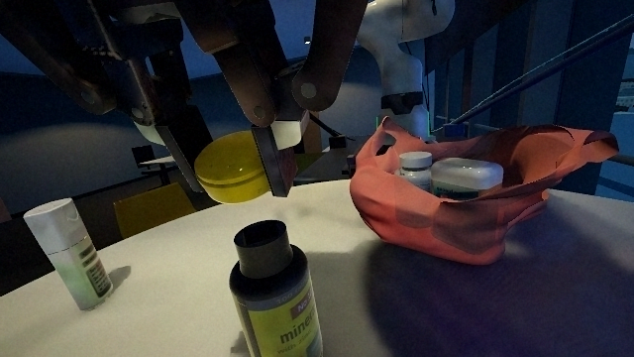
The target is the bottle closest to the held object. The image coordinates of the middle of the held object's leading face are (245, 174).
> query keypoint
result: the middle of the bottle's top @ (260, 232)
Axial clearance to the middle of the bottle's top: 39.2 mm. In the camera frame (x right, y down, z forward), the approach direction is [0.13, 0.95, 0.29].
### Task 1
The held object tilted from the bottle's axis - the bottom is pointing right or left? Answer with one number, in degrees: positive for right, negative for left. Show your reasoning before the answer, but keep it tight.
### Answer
Bottom at (245, 174)
10 mm back along its center line: (238, 159)
If it were straight, that would be at (241, 155)
The difference has a component of 2.9 px left
At about 2.1 px/mm, that's 2.9 / 2.1 = 1.4 mm
Its top leans asin(1.4 / 10) = 8° that way, so its bottom points right
Answer: 8
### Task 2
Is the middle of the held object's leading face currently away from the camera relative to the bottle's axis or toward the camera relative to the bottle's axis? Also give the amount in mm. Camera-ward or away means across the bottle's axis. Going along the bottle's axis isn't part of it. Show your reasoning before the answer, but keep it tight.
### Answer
Bottom at (245, 174), bottle at (260, 232)
Gap along the axis ≈ 39.2 mm
Pushed straight on, it lands at (261, 240)
Its miss has a component of 7.8 px toward the camera
Scale that way ≈ 0.81 px/mm
Offset = 7.8 / 0.81 = 9.6 mm
Answer: Toward, 9.6 mm
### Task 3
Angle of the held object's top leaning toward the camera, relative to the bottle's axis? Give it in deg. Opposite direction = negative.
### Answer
24
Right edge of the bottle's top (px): (286, 224)
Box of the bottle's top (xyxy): [233, 219, 286, 247]
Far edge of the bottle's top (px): (258, 221)
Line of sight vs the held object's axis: 53°
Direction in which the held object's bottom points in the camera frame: [0.11, 0.73, 0.68]
